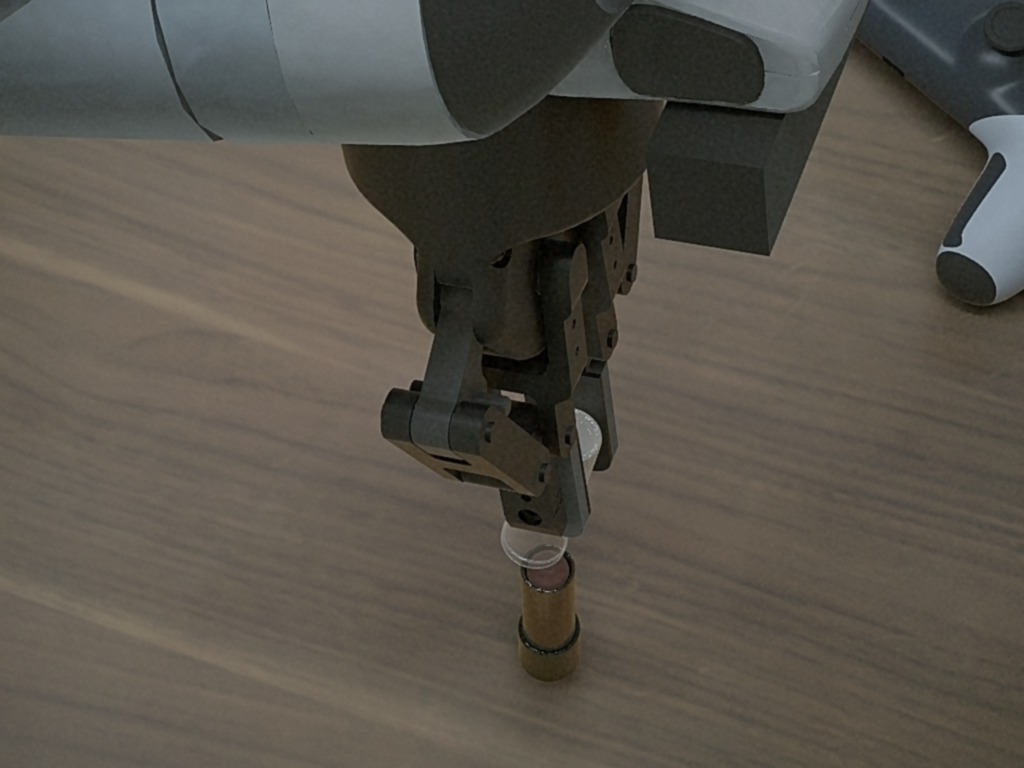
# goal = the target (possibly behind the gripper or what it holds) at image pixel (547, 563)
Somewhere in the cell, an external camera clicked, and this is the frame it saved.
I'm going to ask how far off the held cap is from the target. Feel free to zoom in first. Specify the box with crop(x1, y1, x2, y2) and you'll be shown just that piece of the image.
crop(480, 500, 600, 620)
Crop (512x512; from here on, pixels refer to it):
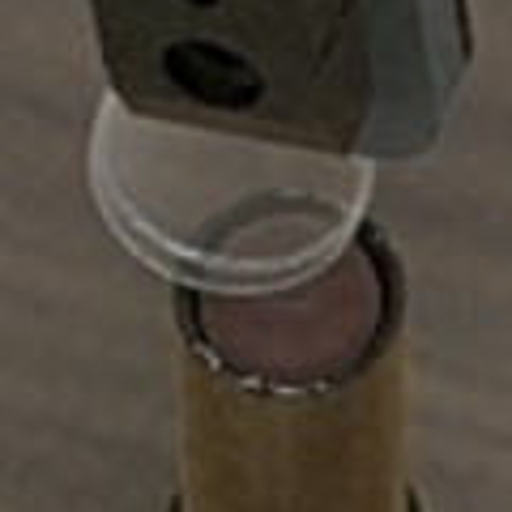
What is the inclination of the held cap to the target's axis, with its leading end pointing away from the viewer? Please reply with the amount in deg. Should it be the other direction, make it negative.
-6
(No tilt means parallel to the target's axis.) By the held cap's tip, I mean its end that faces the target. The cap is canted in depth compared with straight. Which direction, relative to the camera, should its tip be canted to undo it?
Away from the camera
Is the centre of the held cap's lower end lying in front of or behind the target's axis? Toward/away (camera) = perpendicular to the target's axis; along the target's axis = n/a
Behind
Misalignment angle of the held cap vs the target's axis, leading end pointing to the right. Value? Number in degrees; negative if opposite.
-11
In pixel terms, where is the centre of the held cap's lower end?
(226, 174)
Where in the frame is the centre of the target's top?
(289, 269)
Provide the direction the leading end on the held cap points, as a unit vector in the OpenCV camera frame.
[-0.18, 0.58, 0.80]
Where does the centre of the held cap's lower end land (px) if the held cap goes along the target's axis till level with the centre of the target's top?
(226, 191)
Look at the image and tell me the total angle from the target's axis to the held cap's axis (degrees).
13 degrees
